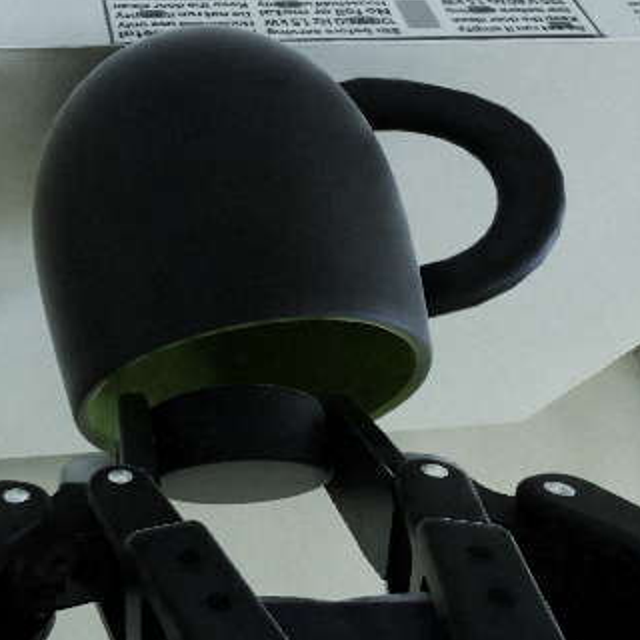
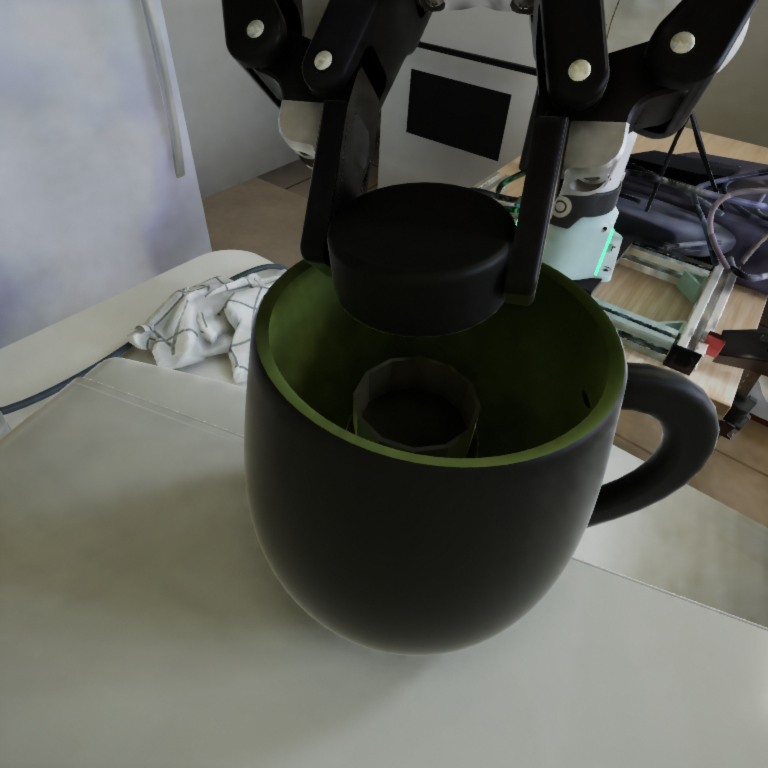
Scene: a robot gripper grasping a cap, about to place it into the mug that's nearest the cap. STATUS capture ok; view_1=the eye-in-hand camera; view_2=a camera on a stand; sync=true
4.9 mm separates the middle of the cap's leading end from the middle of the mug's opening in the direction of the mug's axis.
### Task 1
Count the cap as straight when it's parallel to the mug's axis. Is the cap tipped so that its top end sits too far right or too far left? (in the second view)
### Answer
left

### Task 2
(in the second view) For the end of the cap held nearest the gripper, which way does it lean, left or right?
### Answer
left

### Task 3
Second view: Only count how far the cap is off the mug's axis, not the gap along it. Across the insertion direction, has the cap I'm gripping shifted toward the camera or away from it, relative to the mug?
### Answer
It has shifted away from the camera.

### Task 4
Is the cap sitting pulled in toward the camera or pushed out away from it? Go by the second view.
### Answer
Pushed out away from the camera, 7.8 mm.

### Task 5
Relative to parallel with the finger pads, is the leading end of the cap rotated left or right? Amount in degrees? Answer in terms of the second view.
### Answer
0°

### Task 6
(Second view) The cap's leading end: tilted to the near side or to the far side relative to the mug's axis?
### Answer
far side
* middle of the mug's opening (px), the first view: (247, 405)
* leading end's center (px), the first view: (230, 415)
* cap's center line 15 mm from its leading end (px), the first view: (236, 476)
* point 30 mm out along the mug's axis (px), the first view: (275, 523)
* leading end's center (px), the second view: (420, 284)
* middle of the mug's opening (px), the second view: (437, 322)
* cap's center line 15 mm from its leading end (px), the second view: (421, 230)
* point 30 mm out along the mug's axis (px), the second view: (456, 205)
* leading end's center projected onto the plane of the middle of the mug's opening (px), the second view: (418, 300)
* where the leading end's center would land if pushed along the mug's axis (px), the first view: (226, 396)
